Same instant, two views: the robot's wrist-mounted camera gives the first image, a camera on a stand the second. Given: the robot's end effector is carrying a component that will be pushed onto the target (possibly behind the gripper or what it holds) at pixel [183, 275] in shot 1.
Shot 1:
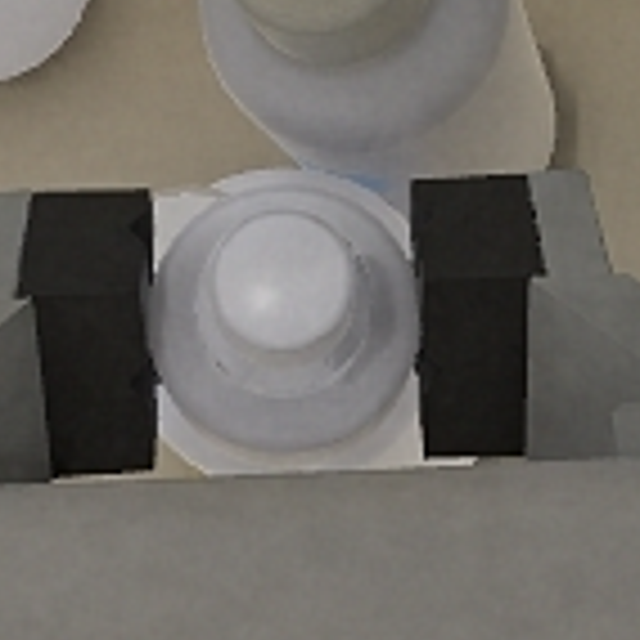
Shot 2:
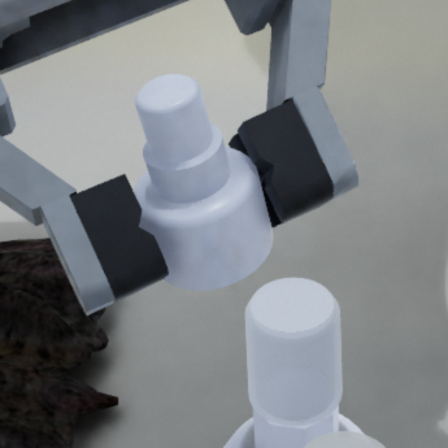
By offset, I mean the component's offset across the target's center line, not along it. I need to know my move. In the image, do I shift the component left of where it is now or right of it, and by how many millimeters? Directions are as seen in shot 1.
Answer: Left of it, 11.9 mm

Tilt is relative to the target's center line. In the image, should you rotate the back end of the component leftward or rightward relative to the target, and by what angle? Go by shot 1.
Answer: Leftward, 10°

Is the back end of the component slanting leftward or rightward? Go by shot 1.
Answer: It slants rightward.

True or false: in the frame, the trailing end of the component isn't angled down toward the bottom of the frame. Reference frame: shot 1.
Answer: True

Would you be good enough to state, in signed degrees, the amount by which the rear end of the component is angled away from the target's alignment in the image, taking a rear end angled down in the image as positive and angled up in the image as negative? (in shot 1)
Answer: -2°

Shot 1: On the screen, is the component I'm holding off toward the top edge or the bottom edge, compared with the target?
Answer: bottom

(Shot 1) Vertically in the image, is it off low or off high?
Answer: Low

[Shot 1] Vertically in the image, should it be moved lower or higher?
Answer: Higher
